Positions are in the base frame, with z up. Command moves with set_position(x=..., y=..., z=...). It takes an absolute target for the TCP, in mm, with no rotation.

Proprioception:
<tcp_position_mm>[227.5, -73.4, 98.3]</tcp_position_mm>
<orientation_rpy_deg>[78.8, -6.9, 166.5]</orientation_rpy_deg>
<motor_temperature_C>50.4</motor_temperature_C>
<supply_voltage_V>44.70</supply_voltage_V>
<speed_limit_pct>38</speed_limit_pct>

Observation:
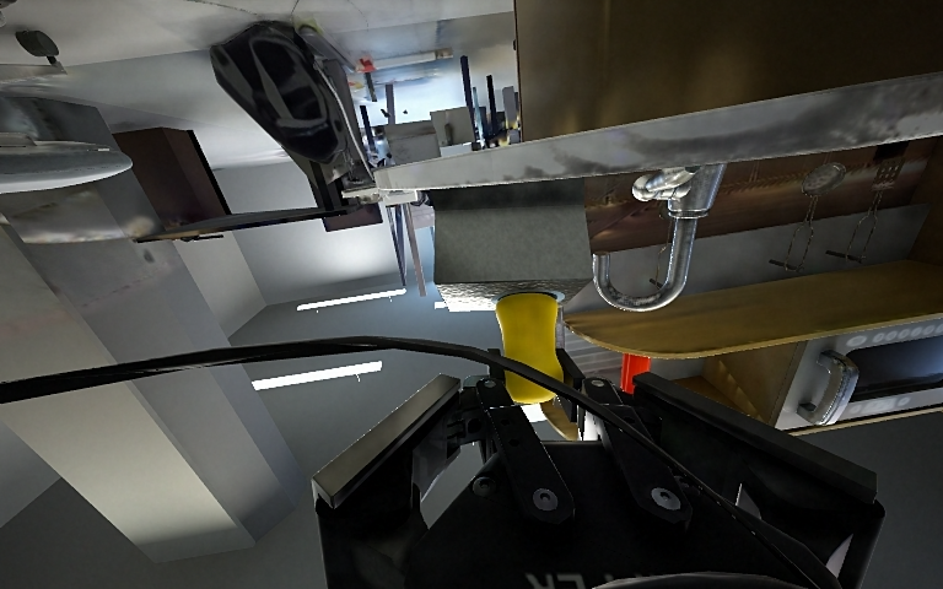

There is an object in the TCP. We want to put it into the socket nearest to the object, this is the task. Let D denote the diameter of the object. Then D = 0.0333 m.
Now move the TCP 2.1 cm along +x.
set_position(x=248.5, y=-73.4, z=98.3)

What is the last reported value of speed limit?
38%
